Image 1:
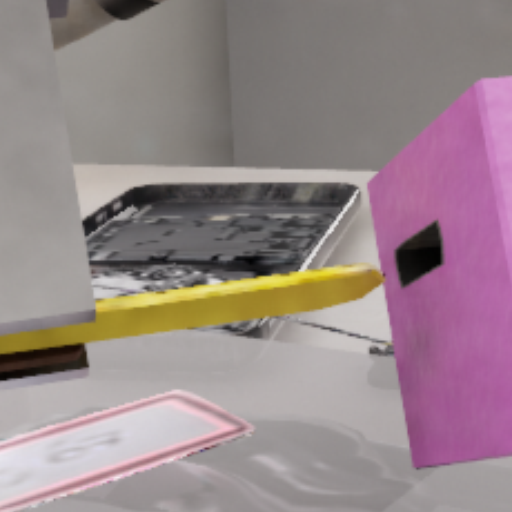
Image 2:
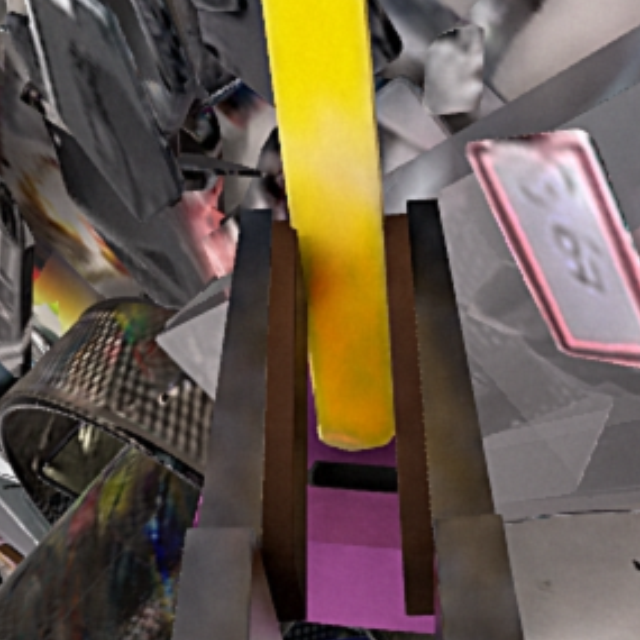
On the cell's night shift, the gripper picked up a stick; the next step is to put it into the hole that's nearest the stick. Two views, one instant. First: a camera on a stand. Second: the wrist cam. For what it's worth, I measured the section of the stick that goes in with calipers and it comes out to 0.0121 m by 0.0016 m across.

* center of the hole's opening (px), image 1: (418, 255)
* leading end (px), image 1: (383, 280)
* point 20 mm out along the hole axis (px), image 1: (238, 274)
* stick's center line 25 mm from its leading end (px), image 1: (153, 309)
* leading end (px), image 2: (360, 448)
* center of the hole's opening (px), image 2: (361, 477)
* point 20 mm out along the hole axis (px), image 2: (350, 402)
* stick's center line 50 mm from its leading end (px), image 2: (332, 211)
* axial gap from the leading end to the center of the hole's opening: 4 mm
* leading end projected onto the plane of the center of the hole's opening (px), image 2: (362, 464)
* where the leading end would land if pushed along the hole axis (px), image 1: (422, 276)

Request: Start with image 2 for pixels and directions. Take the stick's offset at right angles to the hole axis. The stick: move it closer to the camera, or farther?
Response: Closer

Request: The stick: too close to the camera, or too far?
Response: Too far

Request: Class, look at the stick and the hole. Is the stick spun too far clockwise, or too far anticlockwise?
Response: anticlockwise

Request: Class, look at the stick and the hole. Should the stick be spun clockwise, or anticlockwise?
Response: clockwise

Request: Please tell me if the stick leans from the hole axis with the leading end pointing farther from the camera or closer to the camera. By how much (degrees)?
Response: closer, 0.7 degrees

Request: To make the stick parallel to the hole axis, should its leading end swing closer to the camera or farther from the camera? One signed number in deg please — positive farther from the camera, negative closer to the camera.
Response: 0.7

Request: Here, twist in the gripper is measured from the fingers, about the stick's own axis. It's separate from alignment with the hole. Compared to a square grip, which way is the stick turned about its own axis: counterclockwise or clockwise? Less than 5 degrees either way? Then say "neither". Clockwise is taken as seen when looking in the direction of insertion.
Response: neither

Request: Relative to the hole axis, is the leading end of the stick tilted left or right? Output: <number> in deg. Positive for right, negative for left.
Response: -0.7
